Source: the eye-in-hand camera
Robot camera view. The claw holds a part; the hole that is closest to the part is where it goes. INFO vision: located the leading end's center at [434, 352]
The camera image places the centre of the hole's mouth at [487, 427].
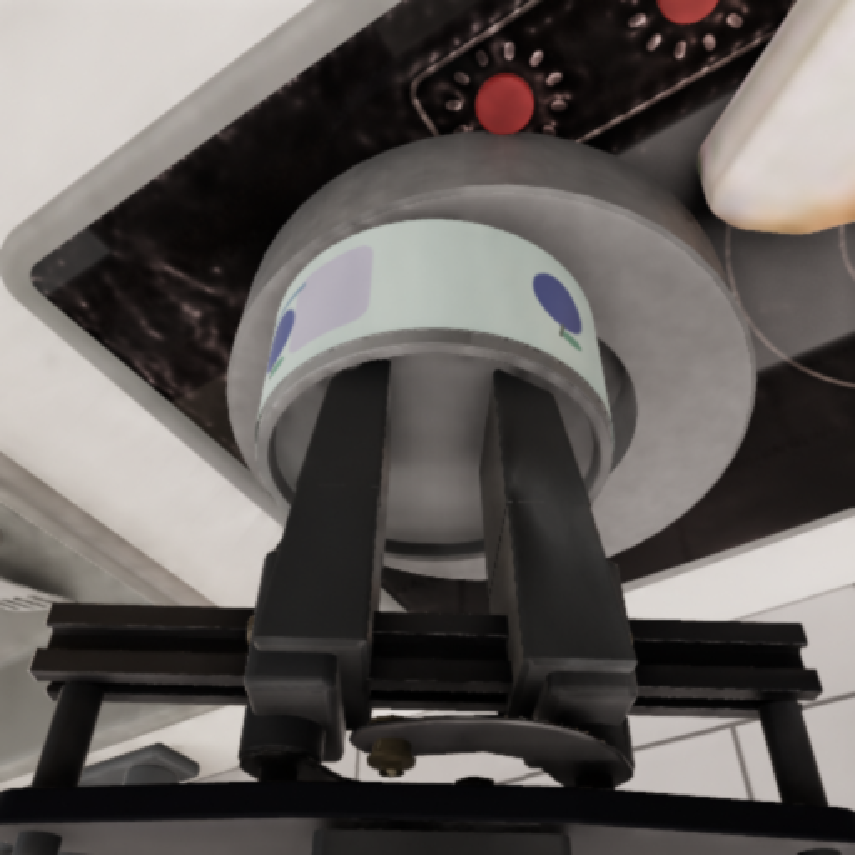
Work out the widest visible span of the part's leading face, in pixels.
319
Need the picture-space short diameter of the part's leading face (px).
230
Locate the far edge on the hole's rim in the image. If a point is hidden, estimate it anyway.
[486, 522]
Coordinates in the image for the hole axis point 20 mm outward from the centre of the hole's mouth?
[490, 492]
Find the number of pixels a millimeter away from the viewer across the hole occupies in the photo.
3.2
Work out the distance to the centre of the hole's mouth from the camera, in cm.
18.6 cm
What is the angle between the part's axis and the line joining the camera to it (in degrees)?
45
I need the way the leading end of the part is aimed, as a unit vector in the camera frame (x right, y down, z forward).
[0.01, -0.76, 0.64]
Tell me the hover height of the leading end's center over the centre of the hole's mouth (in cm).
0.5
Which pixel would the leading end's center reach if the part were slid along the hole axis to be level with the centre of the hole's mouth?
[434, 336]
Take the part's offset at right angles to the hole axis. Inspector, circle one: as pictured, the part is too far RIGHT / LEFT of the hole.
Left
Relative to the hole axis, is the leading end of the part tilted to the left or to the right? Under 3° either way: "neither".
neither
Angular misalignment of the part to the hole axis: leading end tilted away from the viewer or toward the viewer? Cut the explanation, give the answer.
toward
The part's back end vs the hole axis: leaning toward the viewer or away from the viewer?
away
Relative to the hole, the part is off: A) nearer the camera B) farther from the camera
A
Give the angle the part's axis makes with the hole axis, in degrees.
7
